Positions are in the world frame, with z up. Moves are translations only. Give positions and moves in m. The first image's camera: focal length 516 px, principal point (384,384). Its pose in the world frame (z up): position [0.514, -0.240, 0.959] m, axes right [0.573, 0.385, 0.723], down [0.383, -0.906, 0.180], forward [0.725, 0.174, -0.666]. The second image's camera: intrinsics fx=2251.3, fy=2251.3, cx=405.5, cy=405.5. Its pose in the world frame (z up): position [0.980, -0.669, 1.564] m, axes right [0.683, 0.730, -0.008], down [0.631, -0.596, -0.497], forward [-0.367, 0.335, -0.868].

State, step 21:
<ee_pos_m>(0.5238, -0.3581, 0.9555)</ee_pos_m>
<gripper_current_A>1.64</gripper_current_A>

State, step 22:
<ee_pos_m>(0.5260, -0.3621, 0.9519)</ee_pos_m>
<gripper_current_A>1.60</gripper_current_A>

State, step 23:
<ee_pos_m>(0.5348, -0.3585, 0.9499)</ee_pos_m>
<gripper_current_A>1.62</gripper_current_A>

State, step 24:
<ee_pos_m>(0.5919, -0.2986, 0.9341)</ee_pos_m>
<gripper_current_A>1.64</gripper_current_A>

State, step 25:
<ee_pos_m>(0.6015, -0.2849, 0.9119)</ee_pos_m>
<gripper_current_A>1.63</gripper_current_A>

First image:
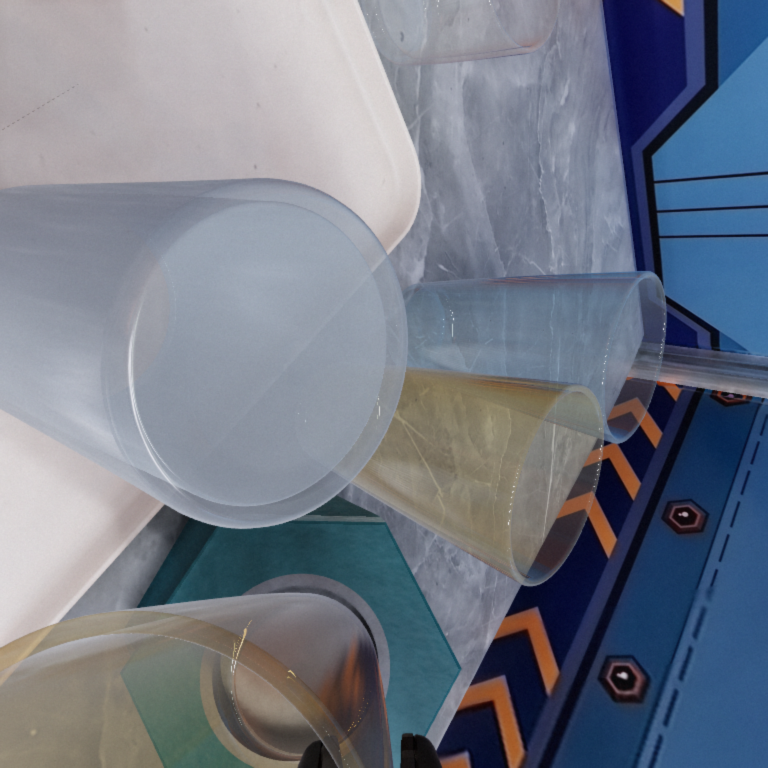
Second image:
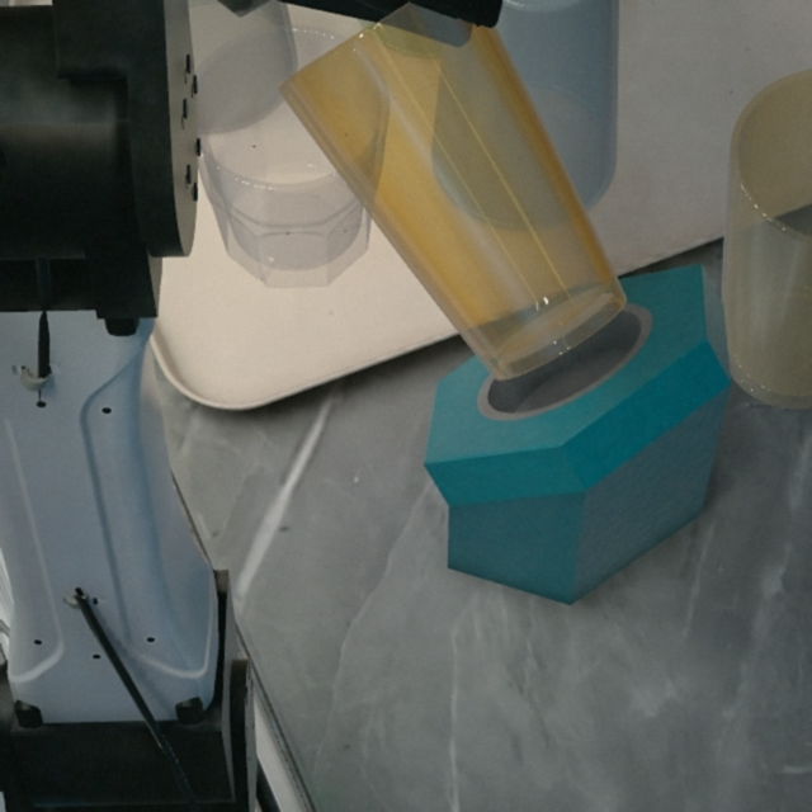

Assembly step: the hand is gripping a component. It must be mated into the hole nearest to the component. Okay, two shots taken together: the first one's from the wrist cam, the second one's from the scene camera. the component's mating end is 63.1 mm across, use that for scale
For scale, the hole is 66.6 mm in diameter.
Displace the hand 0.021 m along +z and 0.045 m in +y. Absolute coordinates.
(0.6015, -0.2399, 0.9329)
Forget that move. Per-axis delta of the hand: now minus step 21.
(0.0777, 0.0732, -0.0436)
